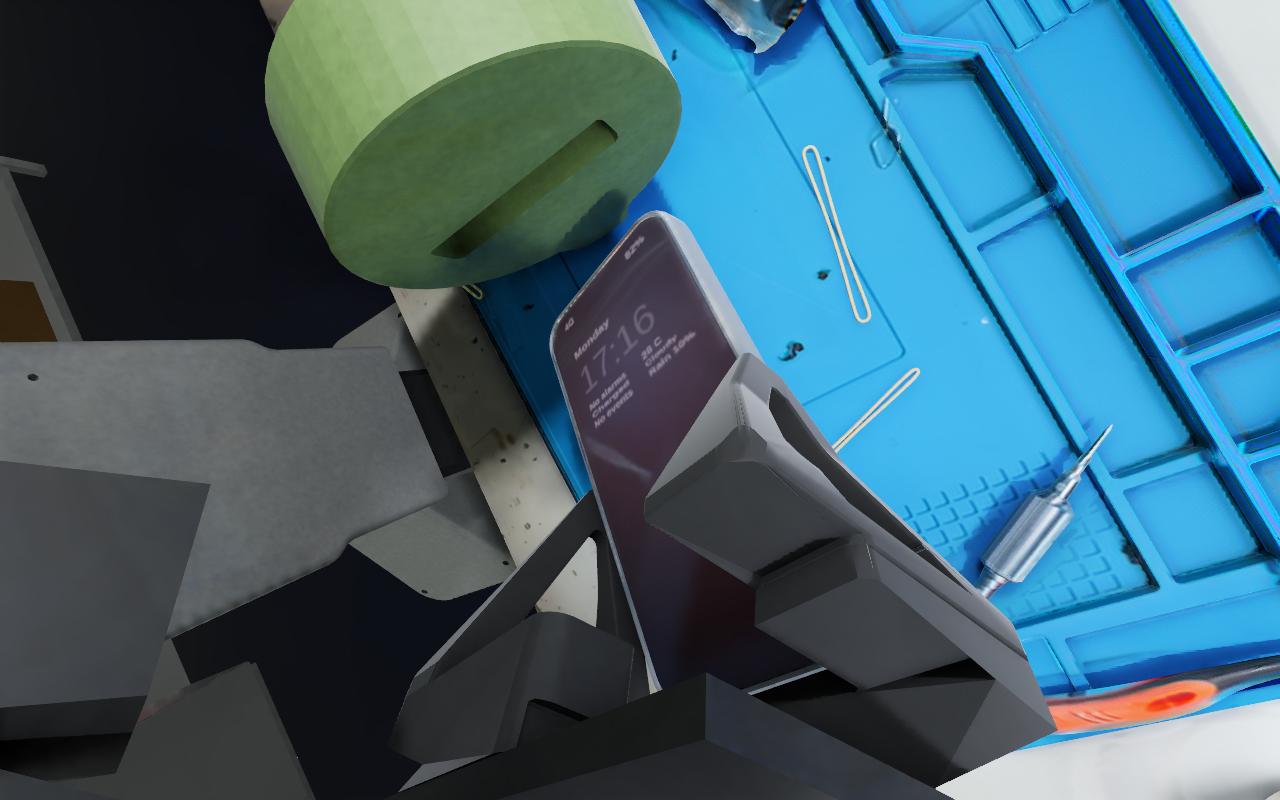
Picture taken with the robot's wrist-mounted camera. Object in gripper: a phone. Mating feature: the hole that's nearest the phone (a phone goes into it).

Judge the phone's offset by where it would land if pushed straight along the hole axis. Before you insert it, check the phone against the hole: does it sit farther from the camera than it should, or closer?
Farther
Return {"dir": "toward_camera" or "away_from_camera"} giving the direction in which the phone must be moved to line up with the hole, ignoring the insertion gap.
{"dir": "toward_camera"}
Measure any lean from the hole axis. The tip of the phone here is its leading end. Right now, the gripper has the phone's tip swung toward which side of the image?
Right
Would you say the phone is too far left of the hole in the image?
No
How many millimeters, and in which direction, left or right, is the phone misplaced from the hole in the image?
14.9 mm, right
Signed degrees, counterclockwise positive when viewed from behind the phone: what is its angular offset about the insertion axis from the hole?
+16
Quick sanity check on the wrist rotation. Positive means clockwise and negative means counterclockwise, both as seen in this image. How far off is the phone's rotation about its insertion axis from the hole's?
-16°
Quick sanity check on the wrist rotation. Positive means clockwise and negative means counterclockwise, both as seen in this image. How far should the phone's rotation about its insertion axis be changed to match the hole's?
16°
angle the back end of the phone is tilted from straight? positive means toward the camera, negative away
+26°
